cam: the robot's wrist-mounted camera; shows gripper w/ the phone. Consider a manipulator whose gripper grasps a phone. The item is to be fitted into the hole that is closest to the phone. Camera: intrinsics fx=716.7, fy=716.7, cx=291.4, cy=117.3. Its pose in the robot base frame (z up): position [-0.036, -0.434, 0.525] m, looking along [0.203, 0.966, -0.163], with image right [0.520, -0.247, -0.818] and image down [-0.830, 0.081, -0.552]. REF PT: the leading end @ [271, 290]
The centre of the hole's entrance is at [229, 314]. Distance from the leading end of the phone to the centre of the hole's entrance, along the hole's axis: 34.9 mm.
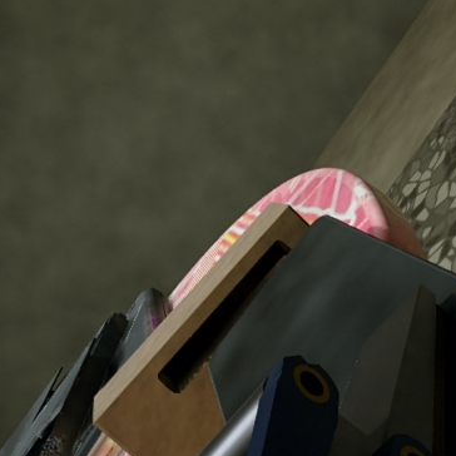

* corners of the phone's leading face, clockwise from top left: [314, 218], [329, 230], [226, 365], [210, 353]
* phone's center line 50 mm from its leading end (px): [298, 323]
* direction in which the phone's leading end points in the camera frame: [-0.21, 0.02, 0.98]
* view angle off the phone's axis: 16.1 degrees
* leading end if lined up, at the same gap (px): [243, 331]
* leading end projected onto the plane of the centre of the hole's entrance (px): [254, 278]
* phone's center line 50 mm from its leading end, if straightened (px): [304, 313]
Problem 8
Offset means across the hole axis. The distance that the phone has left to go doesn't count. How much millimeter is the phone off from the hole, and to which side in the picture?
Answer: 11 mm to the right
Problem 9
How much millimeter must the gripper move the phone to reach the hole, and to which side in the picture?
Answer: 11 mm to the left
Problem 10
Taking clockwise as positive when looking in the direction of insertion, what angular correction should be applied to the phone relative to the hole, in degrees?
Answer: 5.1°
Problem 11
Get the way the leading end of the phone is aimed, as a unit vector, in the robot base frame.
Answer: [0.08, 1.00, 0.00]
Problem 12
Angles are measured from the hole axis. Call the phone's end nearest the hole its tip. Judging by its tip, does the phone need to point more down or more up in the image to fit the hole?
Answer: down
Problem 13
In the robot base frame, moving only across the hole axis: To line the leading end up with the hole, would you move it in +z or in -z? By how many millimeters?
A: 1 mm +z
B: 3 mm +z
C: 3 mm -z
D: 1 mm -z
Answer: A
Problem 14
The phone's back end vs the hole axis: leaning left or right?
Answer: left
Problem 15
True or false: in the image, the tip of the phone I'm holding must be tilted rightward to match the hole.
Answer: False
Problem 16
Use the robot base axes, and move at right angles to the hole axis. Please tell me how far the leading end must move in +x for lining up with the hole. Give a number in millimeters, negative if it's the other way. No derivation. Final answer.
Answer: -19
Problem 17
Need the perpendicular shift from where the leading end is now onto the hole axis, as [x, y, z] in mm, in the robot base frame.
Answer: [-18.9, 0.0, 1.2]
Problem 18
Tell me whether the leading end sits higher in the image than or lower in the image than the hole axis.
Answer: higher
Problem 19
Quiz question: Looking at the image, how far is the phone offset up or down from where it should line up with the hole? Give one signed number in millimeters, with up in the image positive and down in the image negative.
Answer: +15 mm
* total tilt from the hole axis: 4.3 degrees
